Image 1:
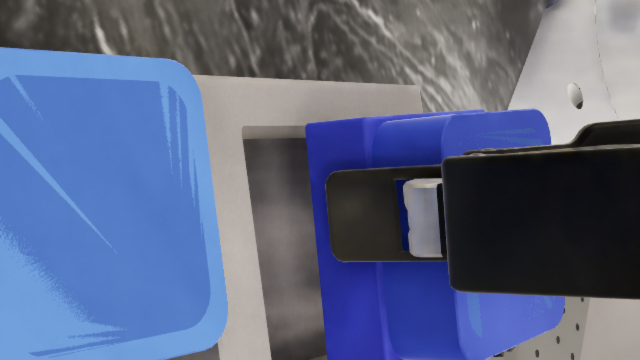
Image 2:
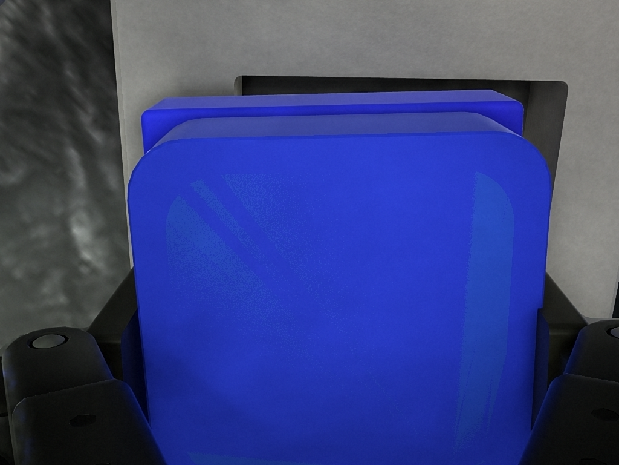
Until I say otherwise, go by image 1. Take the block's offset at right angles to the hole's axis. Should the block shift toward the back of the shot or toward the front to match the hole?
Toward the front
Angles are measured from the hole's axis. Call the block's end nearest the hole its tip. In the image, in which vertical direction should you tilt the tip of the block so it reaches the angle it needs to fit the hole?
Down
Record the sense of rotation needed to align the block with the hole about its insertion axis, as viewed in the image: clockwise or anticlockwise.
clockwise
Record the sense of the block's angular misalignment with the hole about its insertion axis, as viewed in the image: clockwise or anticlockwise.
anticlockwise
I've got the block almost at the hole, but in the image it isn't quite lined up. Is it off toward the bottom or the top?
top
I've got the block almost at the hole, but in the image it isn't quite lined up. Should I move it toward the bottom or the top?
bottom
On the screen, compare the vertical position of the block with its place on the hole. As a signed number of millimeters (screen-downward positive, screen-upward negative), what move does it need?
+1.4 mm
